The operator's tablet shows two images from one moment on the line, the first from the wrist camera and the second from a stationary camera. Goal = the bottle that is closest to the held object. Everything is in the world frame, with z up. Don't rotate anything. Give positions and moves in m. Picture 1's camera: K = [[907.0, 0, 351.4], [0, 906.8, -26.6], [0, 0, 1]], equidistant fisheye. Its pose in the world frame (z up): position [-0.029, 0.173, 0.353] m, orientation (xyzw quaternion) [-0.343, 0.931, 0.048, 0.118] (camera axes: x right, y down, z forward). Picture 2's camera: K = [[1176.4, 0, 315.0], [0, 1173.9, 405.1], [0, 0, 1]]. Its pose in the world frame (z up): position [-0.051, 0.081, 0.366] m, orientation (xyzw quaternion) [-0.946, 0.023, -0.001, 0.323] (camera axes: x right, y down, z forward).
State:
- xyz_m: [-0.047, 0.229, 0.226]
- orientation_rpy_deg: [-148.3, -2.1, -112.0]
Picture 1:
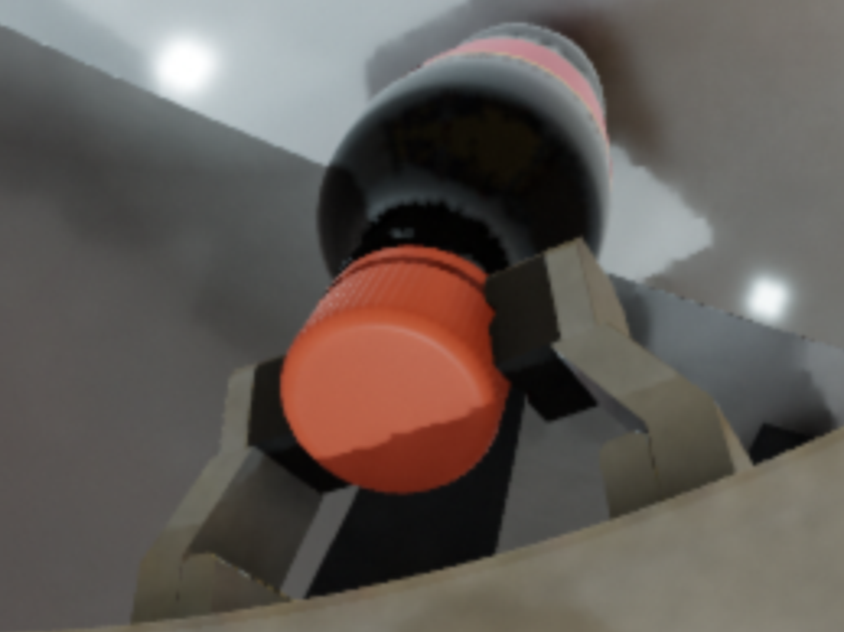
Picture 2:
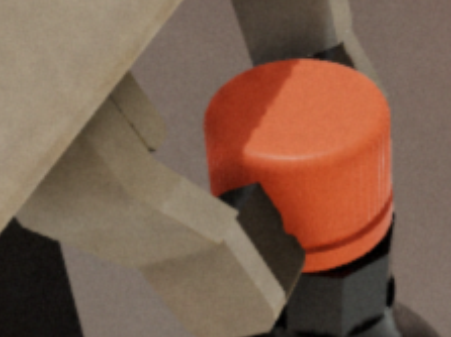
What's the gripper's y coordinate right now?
0.229
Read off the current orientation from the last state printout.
[-148.3, -2.1, -112.0]
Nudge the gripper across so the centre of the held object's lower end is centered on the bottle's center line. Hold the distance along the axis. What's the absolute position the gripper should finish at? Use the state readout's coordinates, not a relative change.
[-0.044, 0.227, 0.226]
